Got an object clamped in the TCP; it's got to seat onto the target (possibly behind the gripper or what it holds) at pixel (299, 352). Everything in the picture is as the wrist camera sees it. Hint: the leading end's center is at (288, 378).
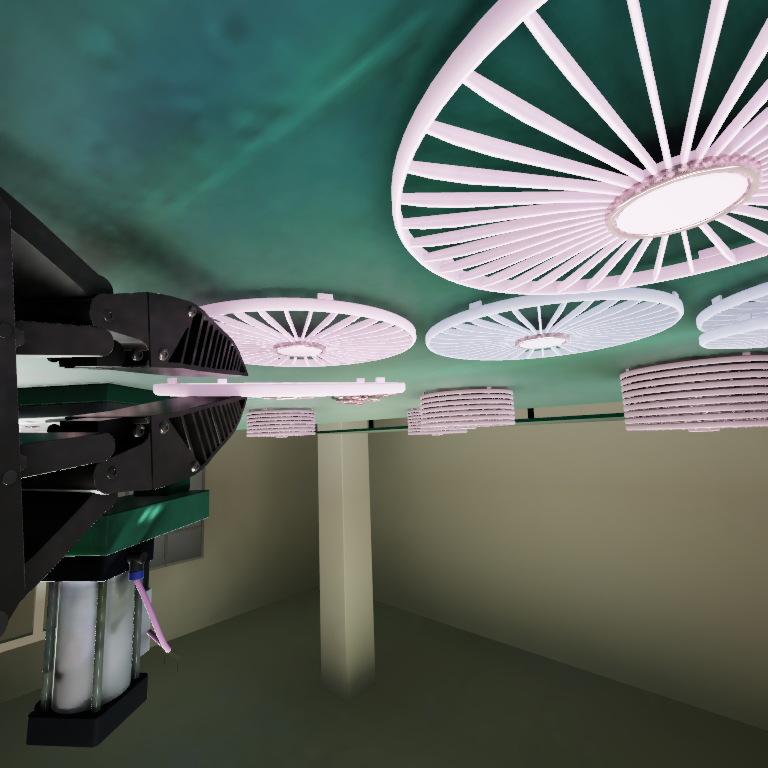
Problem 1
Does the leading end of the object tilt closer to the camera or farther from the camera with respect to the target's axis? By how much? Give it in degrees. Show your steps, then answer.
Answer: If it were straight, the object would be seen about 81° from end-on
It's seen about 90° from end-on
Its back end leans 90 - 81 = 9° farther from the camera, so its leading end points closer to the camera
Final answer: closer, 9 deg
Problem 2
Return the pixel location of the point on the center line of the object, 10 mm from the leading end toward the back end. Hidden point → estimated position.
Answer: (288, 394)
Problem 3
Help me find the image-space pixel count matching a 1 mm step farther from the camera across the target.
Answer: 0.4
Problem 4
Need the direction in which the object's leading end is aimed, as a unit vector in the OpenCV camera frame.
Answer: [0.00, -1.00, -0.01]
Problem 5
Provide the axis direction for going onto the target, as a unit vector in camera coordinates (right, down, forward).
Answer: [-0.04, -0.99, 0.13]
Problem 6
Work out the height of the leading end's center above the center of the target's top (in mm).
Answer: 15.4 mm
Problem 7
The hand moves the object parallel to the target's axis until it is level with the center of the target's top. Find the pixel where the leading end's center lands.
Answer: (287, 353)
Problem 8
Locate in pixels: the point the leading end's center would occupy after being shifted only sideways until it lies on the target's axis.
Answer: (299, 377)
